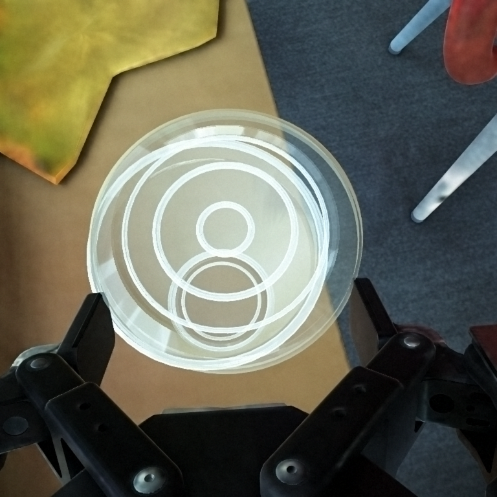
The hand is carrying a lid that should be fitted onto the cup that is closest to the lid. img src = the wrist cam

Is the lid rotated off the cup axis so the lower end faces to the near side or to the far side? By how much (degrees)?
0.0 degrees
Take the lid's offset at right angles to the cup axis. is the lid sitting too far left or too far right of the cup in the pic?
too far right
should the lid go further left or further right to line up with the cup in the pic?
further left
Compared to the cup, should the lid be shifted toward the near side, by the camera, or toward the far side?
Toward the far side, 2 mm.
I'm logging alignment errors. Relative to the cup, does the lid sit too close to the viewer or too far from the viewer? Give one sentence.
It sits too close to the viewer.
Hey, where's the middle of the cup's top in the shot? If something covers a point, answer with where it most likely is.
(207, 245)
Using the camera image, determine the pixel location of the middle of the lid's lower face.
(226, 235)
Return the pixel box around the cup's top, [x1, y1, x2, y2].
[86, 136, 328, 369]
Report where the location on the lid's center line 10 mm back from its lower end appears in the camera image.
(225, 227)
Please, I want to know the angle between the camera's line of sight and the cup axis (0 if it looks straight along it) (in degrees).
17.0 degrees
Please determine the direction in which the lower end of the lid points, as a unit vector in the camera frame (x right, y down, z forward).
[0.01, 0.27, 0.96]
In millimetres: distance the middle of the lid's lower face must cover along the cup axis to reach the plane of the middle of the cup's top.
13 mm
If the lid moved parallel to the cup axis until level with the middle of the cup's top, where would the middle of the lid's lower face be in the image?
(228, 245)
